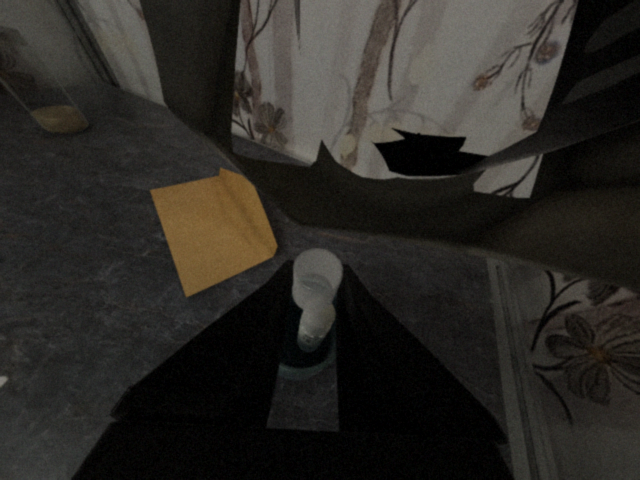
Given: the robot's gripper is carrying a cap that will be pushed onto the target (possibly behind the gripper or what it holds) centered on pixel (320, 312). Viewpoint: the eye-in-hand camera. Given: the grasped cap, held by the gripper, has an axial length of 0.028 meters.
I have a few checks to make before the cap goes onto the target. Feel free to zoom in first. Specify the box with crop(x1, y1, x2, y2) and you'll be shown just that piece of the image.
crop(280, 230, 380, 330)
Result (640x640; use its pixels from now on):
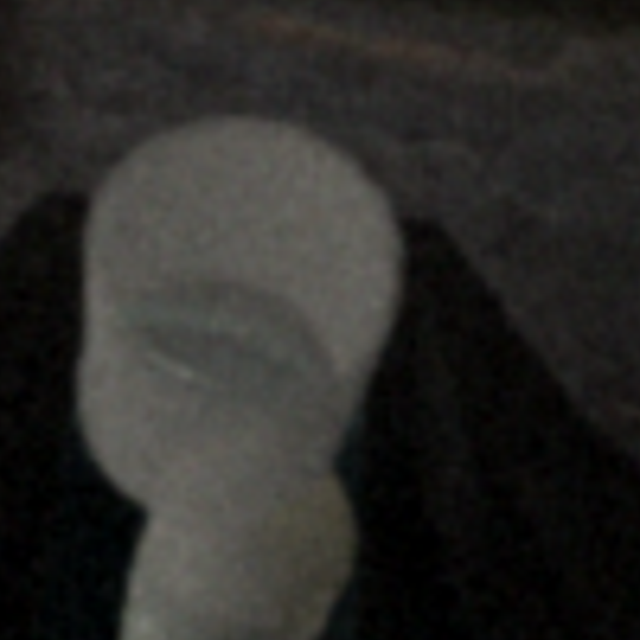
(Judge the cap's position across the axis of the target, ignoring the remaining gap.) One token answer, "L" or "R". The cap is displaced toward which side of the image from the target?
L
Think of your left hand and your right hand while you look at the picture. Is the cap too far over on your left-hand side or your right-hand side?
It's too far over on the left-hand side.
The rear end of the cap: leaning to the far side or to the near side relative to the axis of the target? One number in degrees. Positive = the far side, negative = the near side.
-1
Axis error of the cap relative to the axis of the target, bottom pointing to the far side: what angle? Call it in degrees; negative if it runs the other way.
1
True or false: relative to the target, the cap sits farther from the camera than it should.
True
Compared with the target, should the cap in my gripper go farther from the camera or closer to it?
It should go closer to the camera.
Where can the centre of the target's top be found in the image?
(256, 528)
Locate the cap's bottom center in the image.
(214, 391)
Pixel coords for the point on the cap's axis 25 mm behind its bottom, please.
(243, 260)
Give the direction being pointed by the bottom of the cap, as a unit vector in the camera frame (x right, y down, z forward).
[-0.12, 0.62, 0.77]
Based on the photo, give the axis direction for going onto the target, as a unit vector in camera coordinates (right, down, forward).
[-0.14, 0.63, 0.77]
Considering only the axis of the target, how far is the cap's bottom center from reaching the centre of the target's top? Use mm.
24.1 mm
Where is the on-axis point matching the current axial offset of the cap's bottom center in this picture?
(291, 441)
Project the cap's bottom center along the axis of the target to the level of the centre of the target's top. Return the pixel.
(190, 483)
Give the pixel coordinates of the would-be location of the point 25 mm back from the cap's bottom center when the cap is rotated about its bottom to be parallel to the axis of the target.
(248, 258)
